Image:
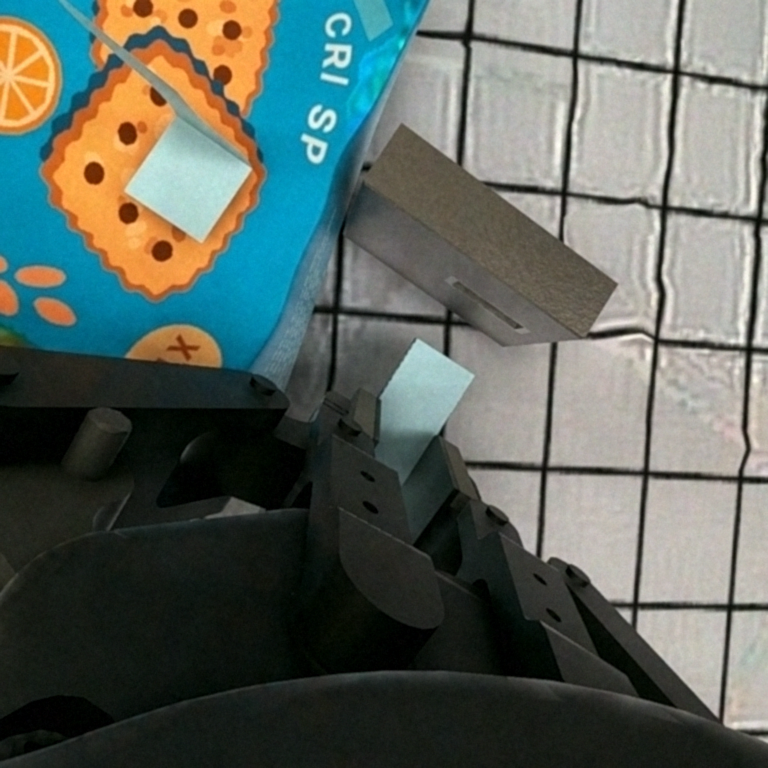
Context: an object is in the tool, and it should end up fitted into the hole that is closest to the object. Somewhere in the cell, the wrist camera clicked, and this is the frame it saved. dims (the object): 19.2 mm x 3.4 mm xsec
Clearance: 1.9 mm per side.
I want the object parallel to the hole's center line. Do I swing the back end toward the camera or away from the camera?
Toward
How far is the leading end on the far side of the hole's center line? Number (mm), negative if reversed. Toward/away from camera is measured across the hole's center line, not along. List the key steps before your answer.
Leading end at (445, 356), hole at (487, 305)
Gap along the axis ≈ 19.5 mm
Pushed straight in, it lands at (483, 297)
Its miss has a component of 5.3 px toward the camera
Scale that way ≈ 0.99 px/mm
Offset = 5.3 / 0.99 = 5.4 mm
Answer: -5.4
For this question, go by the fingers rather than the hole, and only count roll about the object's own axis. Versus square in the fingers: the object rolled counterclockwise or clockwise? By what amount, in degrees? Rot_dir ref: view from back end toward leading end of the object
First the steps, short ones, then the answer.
Across its leading end, its midline runs from (415, 337) to (473, 375)
Square in the fingers, that would run from (415, 337) to (474, 375)
So it's rolled about 2° clockwise
Answer: 2 deg clockwise
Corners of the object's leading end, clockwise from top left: (414, 337), (417, 338), (475, 375), (472, 374)
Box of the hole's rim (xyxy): [450, 280, 524, 329]
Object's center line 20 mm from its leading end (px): (405, 418)
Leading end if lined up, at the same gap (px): (450, 363)
